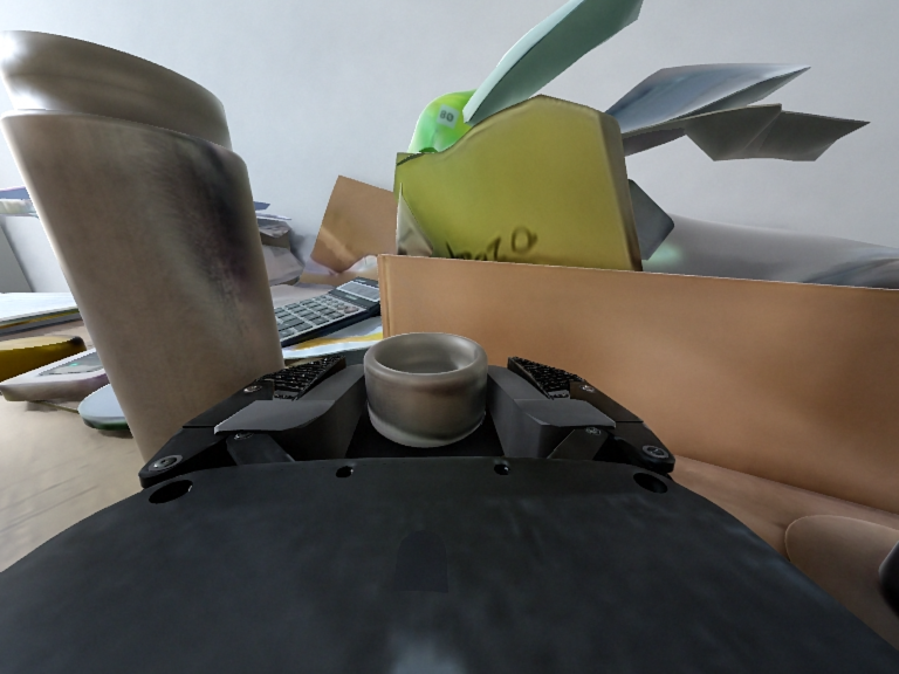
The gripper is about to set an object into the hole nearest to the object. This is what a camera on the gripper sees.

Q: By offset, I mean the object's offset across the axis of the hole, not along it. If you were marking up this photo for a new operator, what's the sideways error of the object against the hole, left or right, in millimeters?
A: Left, 1.0 mm
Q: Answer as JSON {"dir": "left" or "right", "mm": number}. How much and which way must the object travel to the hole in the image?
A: {"dir": "right", "mm": 1.0}
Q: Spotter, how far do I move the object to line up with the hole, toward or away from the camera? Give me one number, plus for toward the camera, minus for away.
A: -4.9 mm
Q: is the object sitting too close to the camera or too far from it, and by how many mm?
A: too close to the camera, 4.9 mm
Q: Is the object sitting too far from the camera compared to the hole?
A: No
